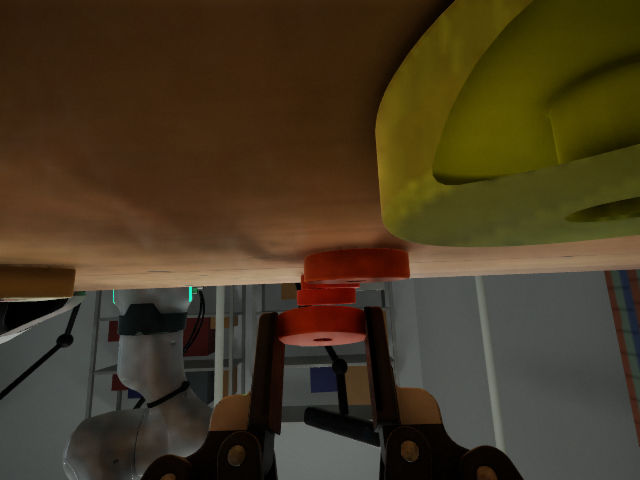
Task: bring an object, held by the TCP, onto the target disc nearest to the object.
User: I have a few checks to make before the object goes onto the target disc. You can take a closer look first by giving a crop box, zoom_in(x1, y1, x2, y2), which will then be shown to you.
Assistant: zoom_in(220, 170, 480, 430)
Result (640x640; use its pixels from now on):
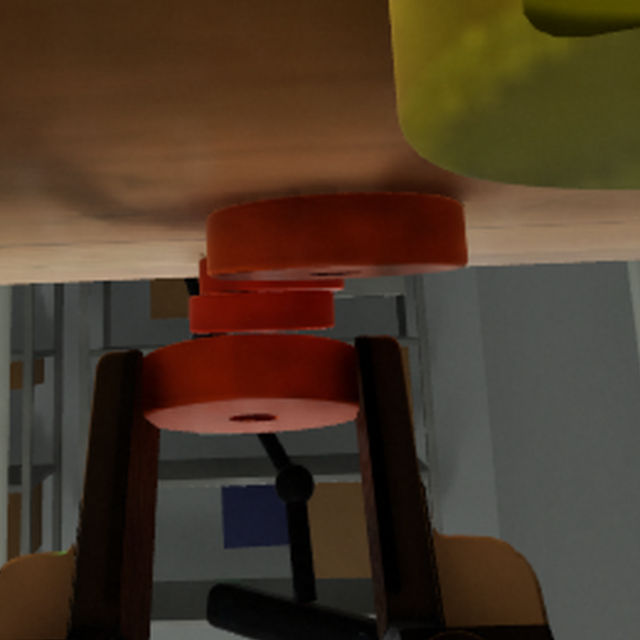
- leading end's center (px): (251,359)
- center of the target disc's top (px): (335,273)
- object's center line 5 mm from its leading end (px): (252,391)
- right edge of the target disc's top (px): (466,268)
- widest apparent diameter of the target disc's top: 263 px
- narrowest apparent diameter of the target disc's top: 13 px
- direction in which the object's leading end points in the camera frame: [-0.03, -0.90, 0.44]
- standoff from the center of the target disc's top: 12.6 mm
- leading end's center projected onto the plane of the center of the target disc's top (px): (248,281)
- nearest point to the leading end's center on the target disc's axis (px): (340,362)
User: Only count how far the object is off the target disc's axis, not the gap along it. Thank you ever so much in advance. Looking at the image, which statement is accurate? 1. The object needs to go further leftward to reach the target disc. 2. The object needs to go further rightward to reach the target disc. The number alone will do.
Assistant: 2
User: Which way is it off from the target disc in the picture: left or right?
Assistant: Left
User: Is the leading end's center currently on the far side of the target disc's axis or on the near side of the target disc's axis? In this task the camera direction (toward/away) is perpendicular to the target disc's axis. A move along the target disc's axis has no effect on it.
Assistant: far side
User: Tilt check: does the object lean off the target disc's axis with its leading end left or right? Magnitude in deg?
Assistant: left, 0.6°
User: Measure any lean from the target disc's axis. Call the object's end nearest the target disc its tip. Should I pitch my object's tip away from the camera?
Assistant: No.
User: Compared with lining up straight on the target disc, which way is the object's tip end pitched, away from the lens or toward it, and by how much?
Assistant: Away from the lens, 15.2°
